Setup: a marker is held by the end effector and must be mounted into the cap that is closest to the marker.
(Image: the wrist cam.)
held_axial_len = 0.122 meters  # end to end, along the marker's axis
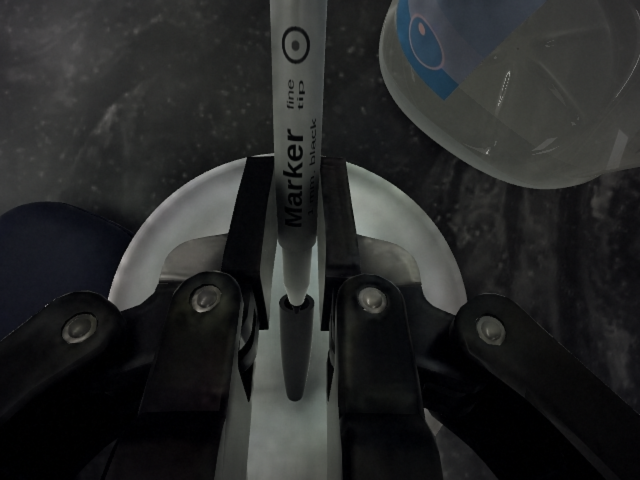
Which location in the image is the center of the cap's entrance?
(296, 302)
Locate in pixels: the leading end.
(296, 313)
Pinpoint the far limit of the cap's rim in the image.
(296, 294)
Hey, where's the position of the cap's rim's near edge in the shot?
(296, 310)
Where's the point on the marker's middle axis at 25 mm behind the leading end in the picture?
(296, 262)
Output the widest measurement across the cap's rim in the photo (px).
26
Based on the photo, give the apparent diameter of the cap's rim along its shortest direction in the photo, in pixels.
16
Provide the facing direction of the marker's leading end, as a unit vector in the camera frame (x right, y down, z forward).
[-0.04, 0.72, 0.69]
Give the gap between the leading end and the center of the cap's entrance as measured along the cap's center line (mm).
3.0
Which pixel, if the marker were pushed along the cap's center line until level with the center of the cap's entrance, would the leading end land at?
(296, 320)
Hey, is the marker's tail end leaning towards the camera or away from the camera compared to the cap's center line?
Towards
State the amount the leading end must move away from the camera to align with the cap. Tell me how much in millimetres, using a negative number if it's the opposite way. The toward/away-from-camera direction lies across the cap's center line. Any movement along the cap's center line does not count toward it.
9.7
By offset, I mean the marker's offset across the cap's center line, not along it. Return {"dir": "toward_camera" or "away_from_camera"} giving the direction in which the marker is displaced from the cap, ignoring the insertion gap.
{"dir": "toward_camera"}
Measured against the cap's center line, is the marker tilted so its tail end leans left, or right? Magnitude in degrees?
0°
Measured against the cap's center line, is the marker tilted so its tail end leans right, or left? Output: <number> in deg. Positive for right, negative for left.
0
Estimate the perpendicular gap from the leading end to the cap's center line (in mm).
9.7
